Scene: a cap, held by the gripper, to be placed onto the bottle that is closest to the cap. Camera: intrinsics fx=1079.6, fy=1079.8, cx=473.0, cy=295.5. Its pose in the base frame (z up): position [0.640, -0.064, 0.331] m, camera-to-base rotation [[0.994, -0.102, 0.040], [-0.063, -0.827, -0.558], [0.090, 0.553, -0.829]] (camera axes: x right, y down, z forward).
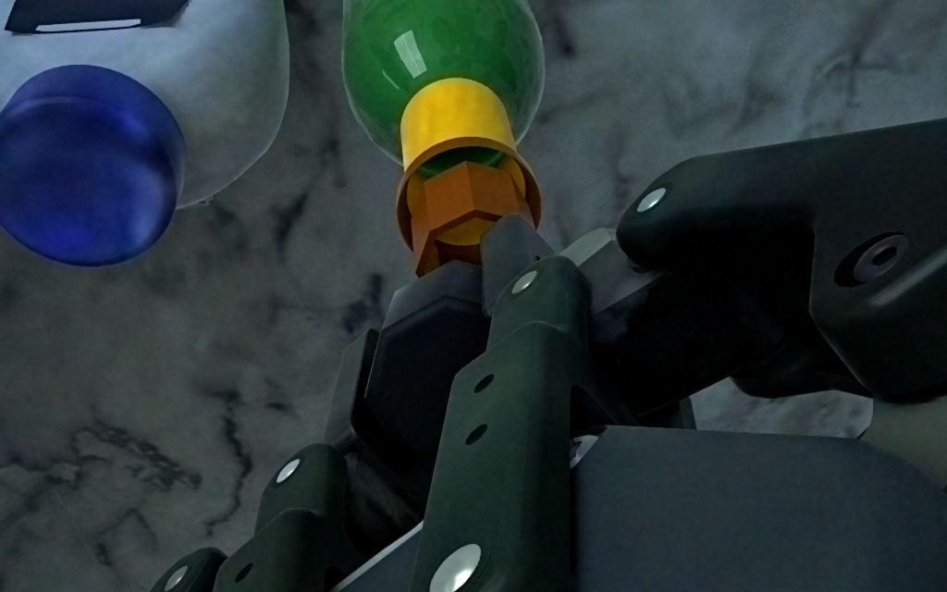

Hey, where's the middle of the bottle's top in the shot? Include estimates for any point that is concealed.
(479, 265)
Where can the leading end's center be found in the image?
(465, 338)
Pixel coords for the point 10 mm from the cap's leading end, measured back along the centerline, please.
(462, 361)
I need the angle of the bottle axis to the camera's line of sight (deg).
33
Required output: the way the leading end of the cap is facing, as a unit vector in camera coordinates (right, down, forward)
[0.04, -0.30, 0.95]
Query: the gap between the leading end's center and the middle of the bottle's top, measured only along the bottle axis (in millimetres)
18.3
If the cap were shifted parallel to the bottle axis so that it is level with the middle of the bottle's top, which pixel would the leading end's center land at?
(456, 276)
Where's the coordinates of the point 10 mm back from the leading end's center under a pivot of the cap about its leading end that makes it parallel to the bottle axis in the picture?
(471, 377)
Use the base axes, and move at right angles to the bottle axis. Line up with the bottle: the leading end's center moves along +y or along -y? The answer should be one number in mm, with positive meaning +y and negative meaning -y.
1.7
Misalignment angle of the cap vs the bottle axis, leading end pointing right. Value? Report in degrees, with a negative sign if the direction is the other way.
5
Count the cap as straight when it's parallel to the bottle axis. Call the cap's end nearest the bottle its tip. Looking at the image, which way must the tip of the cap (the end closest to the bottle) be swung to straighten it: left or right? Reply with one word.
left
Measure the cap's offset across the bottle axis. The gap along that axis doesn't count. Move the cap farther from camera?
No
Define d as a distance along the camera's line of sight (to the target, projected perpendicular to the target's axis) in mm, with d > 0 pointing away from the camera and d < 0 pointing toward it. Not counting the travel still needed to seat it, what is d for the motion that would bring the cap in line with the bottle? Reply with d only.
-1.4
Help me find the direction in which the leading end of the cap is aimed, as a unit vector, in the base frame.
[0.11, -0.28, -0.95]
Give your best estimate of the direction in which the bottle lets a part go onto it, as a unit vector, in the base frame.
[0.00, 0.00, -1.00]
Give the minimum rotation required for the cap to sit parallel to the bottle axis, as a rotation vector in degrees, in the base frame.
[17, 6, 0]
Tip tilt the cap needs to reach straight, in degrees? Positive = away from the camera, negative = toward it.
-17°
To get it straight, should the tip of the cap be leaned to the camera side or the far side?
Lean it 17° to the camera side.
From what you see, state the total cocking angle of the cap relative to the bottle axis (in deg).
18
